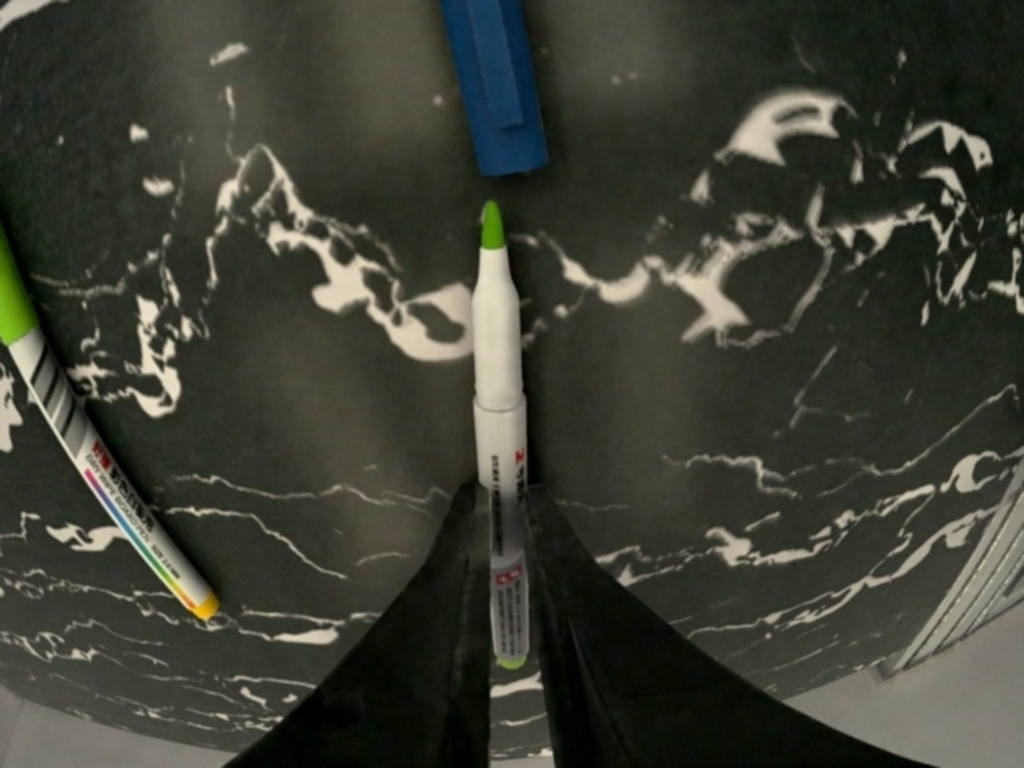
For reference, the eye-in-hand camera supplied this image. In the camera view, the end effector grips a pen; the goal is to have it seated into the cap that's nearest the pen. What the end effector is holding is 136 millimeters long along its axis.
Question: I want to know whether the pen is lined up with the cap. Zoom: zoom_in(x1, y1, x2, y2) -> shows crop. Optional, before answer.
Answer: zoom_in(330, 110, 610, 390)
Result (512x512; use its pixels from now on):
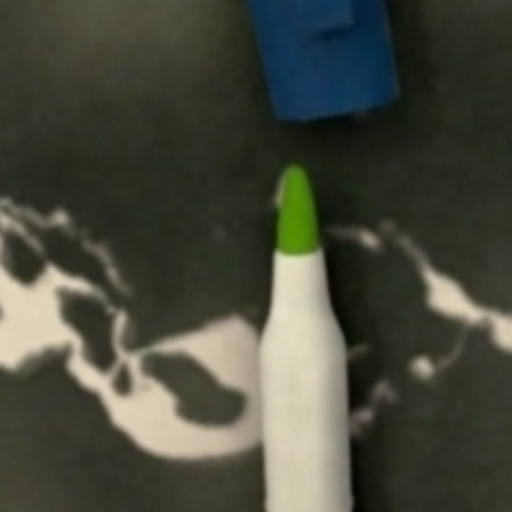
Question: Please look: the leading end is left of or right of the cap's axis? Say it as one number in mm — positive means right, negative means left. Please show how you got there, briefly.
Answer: Leading end at [295, 166], cap at [337, 106]
Gap along the axis ≈ 4.5 mm
Pushed straight in, it lands at [284, 117]
Its miss has a component of 54.1 px left
Scale that way ≈ 11.69 px/mm
Offset = 54.1 / 11.69 = 4.6 mm
So: -4.6
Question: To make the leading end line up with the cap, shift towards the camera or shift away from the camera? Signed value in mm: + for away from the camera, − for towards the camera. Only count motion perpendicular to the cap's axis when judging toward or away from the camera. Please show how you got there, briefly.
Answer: Leading end at [295, 166], cap at [337, 106]
Gap along the axis ≈ 4.5 mm
Pushed straight in, it lands at [284, 117]
Its miss has a component of 0.8 px towards the camera
Scale that way ≈ 1.47 px/mm
Offset = 0.8 / 1.47 = 0.5 mm
So: 0.5
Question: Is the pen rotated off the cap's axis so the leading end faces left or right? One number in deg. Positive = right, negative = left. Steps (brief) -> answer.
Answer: Leading end at [295, 166]
30 mm back along its center line: [307, 467]
If it were straight, that would be at [357, 462]
The difference has a component of 50.1 px left
At about 10.05 px/mm, that's 50.1 / 10.05 = 5.0 mm
Its tail end leans asin(5.0 / 30) = 10° that way, so its leading end points right
So: 10
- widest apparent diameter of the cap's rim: 108 px
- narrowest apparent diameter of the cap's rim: 14 px
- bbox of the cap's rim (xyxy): [285, 94, 391, 118]
